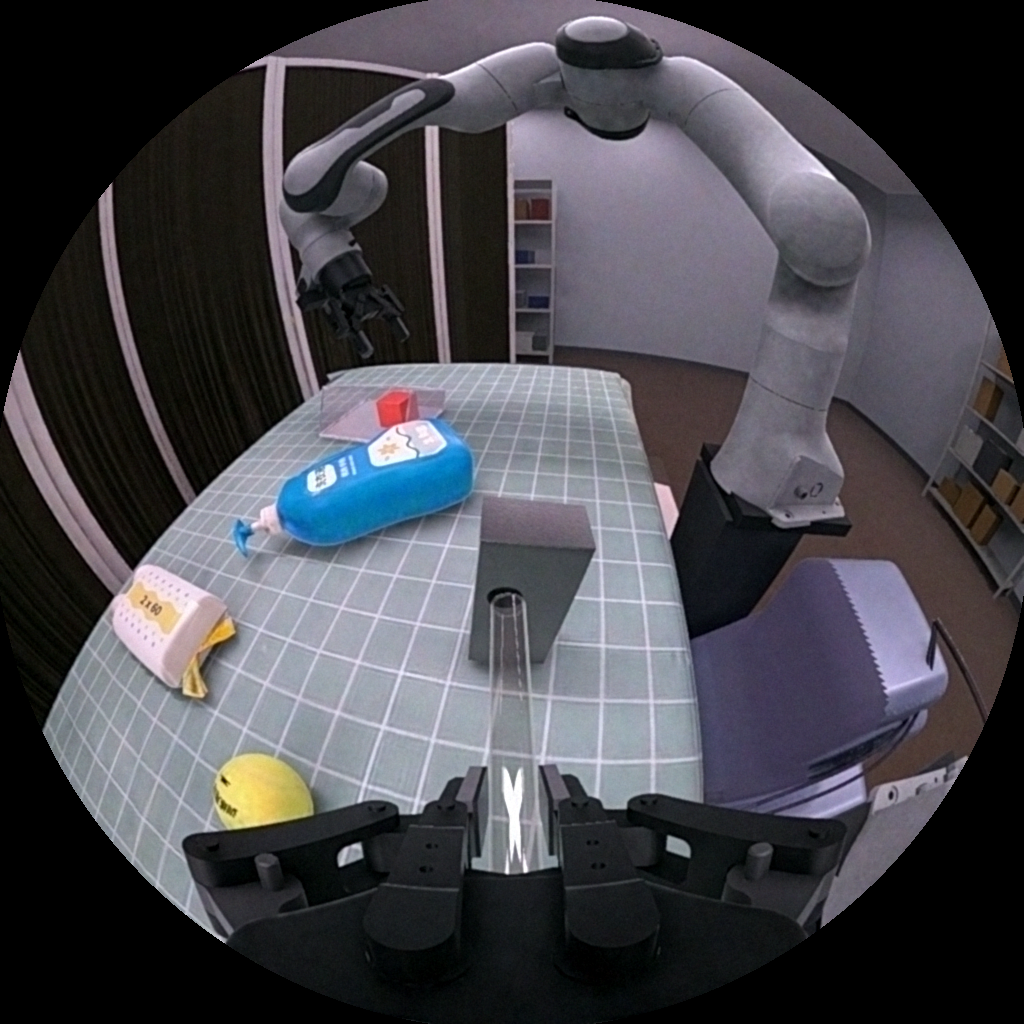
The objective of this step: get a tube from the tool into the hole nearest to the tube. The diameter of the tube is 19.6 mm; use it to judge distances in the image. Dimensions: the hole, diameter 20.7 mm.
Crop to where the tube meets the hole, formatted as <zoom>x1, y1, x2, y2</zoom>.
<zoom>430, 540, 640, 750</zoom>
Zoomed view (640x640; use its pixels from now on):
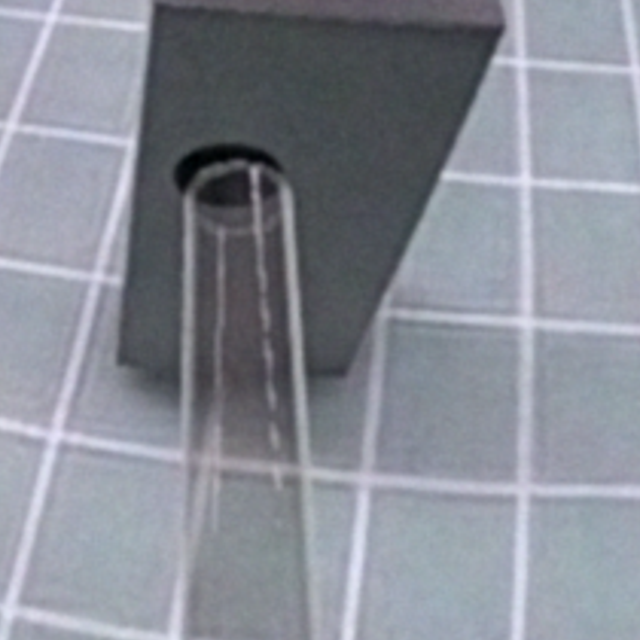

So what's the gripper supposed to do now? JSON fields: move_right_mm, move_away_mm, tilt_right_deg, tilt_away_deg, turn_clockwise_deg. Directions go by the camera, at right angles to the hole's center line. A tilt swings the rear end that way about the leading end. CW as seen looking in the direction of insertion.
{"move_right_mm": -1.9, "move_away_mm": -0.2, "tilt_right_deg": -1, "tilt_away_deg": 7, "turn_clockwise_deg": 0}
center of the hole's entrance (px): (228, 176)
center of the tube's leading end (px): (238, 197)
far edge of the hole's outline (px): (228, 207)
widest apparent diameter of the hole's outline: 111 px
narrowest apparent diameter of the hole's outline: 65 px
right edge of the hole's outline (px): (283, 176)
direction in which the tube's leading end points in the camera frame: [-0.03, -0.55, 0.84]
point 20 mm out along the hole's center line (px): (228, 268)
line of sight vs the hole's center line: 54°
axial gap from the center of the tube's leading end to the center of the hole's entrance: 0.0047 m
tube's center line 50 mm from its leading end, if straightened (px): (241, 450)
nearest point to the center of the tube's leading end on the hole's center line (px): (228, 197)
